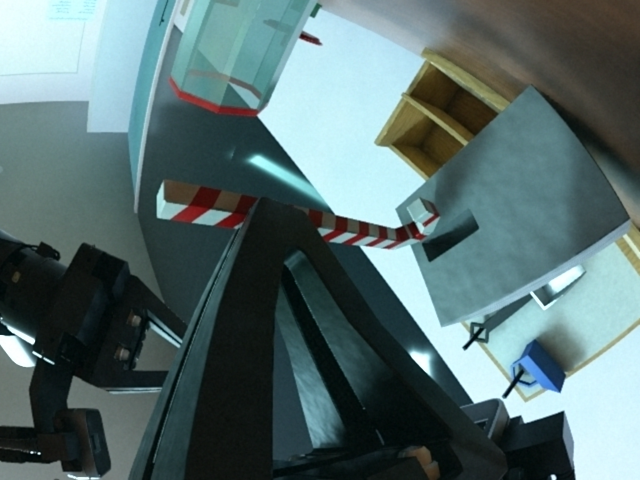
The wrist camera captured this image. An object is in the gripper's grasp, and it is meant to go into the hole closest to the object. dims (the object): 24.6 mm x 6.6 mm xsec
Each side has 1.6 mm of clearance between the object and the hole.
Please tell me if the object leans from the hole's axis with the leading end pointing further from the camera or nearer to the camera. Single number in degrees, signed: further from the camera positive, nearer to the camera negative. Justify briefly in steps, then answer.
If it were straight, the object would be seen about 38° from end-on
It's seen about 29° from end-on
Its rear end leans 38 - 29 = 9° nearer to the camera, so its leading end points further from the camera
=> 9

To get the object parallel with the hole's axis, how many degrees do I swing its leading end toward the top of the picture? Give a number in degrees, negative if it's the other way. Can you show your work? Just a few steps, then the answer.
Leading end at [423, 230]
50 mm back along its center line: [338, 208]
If it were straight, that would be at [321, 217]
The difference has a component of 11.0 px toward the top of the picture
At about 3.38 px/mm, that's 11.0 / 3.38 = 3.3 mm
Its rear end leans asin(3.3 / 50) = 4° that way, so its leading end points toward the bottom of the picture
=> 4

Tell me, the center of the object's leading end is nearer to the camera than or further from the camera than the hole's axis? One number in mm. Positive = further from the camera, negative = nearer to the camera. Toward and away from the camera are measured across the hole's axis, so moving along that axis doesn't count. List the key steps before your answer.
Leading end at [423, 230], hole at [448, 236]
Gap along the axis ≈ 5.7 mm
Pushed straight in, it lands at [431, 231]
Its miss has a component of 18.1 px further from the camera
Scale that way ≈ 1.95 px/mm
Offset = 18.1 / 1.95 = 9.3 mm
=> 9.3

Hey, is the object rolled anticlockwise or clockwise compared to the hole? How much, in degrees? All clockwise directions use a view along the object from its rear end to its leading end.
3° anticlockwise

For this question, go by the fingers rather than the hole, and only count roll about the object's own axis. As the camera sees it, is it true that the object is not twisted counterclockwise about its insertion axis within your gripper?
No

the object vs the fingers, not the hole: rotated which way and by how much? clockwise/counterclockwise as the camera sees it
counterclockwise, 2°

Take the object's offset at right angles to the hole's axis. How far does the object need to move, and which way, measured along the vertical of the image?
1.3 mm toward the bottom

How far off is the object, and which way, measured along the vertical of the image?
1.3 mm toward the top
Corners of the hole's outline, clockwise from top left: [421, 243], [469, 207], [480, 228], [429, 263]
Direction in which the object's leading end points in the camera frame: [0.73, 0.10, 0.67]
